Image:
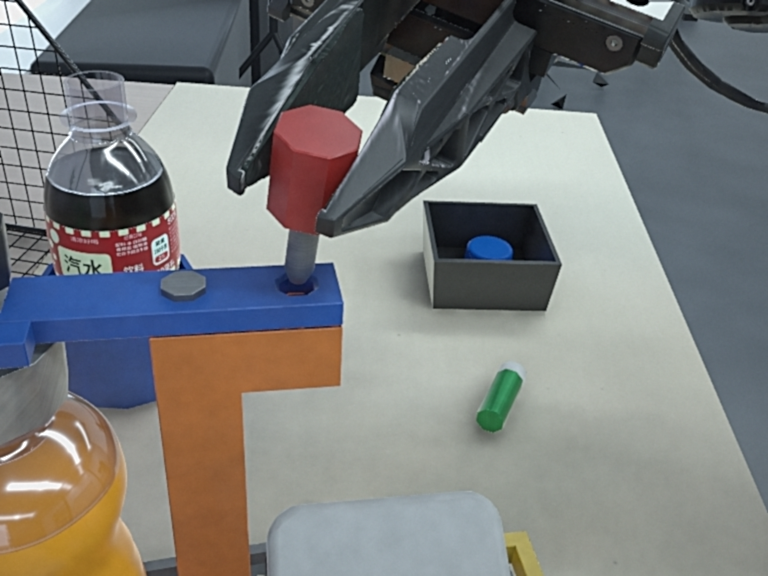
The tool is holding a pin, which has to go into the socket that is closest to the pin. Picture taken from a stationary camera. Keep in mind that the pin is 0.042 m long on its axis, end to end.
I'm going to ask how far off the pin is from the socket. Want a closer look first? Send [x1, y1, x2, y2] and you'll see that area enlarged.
[190, 110, 390, 310]
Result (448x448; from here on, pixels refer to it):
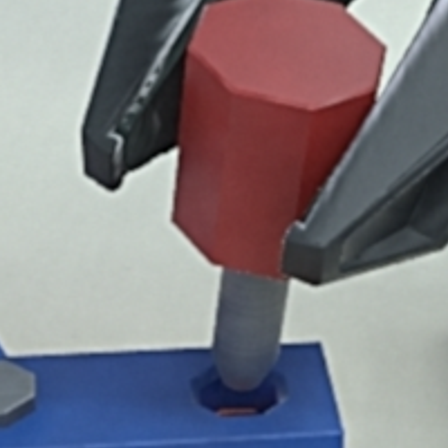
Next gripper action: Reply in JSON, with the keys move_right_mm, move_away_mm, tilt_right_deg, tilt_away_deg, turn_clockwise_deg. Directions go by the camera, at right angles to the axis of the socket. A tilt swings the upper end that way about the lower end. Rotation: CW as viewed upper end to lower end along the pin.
{"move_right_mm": -0.1, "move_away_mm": 0.1, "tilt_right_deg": -6, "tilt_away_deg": 11, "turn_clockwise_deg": 0}
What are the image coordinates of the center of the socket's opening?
(239, 388)
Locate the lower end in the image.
(240, 378)
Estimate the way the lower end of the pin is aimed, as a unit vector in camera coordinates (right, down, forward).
[-0.18, 0.70, 0.69]
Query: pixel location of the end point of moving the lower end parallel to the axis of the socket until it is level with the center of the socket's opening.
(240, 389)
